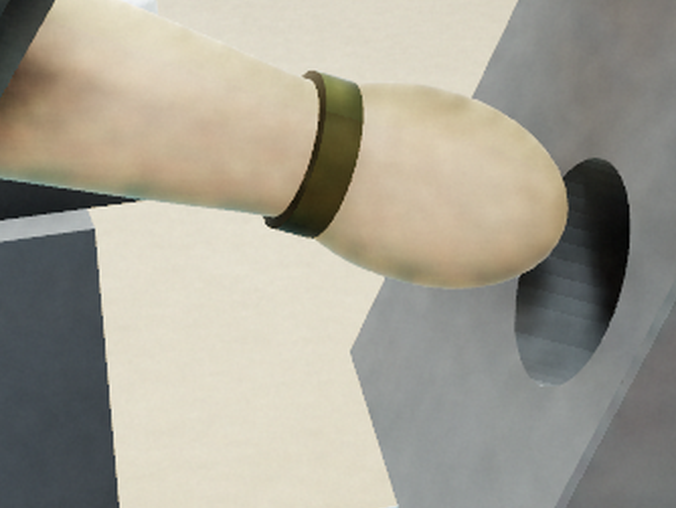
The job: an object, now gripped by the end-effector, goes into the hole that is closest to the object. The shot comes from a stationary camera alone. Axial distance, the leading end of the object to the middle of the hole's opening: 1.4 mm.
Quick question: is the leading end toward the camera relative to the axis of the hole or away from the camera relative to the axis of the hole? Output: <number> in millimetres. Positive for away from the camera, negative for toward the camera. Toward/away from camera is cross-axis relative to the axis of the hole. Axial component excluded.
+1
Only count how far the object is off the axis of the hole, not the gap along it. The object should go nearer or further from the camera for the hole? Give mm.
Nearer, 1 mm.
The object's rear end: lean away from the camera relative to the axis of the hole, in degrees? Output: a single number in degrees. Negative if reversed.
+1
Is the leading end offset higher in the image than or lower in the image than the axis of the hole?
higher
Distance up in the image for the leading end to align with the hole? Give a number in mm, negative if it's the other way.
-3
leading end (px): x=558, y=222
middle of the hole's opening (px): x=570, y=271
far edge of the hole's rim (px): x=522, y=257
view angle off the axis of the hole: 64°
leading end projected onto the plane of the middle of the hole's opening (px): x=575, y=227
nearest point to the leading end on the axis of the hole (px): x=552, y=267
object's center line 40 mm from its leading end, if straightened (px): x=26, y=74
